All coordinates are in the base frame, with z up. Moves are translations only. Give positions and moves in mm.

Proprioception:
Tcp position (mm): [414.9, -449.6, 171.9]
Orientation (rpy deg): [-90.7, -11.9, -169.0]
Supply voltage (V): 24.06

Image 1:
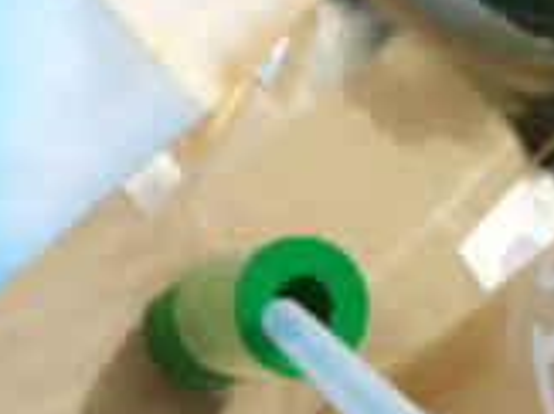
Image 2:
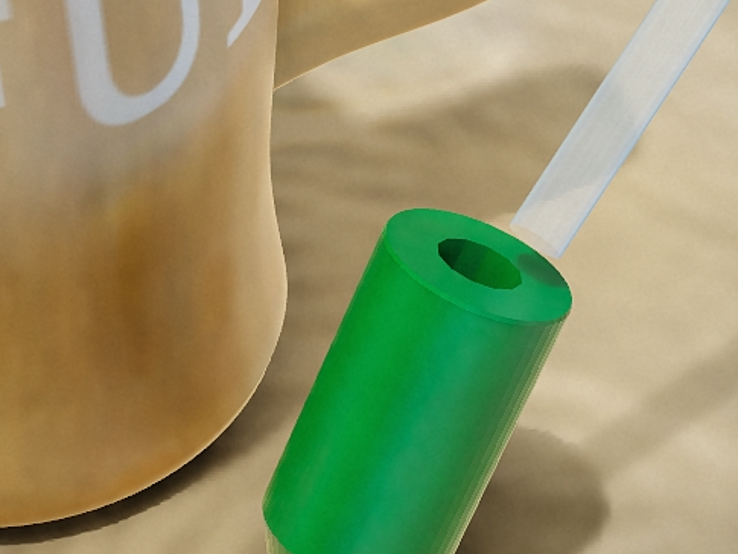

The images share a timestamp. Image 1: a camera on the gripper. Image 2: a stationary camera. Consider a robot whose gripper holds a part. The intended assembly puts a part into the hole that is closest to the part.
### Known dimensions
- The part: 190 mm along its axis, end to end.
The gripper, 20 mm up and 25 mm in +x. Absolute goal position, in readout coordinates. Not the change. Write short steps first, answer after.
Now at [414.9, -449.6, 171.9]
Move by [25.0, 0.0, 20.0]
x: 414.9 + 25.0 = 439.9
y: -449.6 + 0.0 = -449.6
z: 171.9 + 20.0 = 191.9
Answer: [439.9, -449.6, 191.9]
